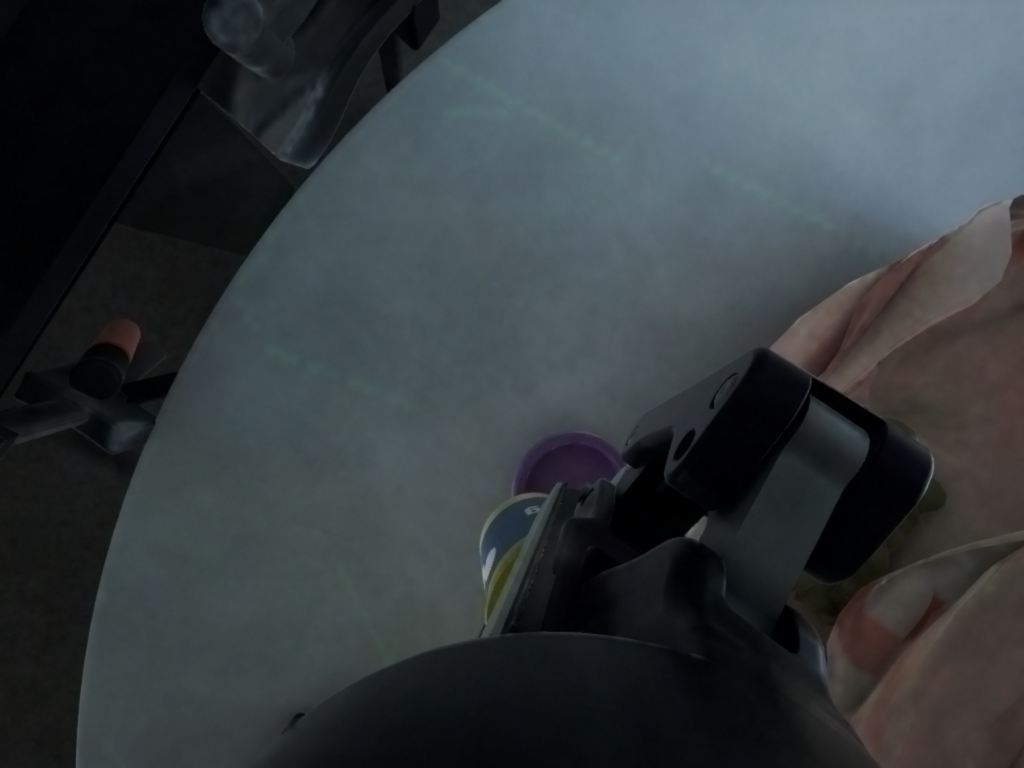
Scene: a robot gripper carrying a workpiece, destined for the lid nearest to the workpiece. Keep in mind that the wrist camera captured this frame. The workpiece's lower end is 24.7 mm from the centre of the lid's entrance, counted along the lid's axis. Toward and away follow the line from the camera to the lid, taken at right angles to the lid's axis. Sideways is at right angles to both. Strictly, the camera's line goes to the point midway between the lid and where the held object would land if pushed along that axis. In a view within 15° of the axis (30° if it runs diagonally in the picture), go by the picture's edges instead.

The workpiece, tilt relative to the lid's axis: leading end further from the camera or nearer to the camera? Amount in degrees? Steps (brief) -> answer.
Leading end at [530, 542]
10 mm back along its center line: [536, 554]
If it were straight, that would be at [535, 553]
The difference has a component of 0.6 px further from the camera
At about 2.7 px/mm, that's 0.6 / 2.7 = 0.2 mm
Its rear end leans asin(0.2 / 10) = 1° that way, so its leading end points nearer to the camera
So: 1° nearer
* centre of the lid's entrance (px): [574, 494]
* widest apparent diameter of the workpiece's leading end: 104 px
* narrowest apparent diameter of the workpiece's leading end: 96 px
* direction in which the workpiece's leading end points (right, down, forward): [-0.17, -0.13, 0.98]
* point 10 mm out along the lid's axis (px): [581, 503]
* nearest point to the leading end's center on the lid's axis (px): [592, 516]
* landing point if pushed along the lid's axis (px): [519, 517]
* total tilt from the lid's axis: 2°
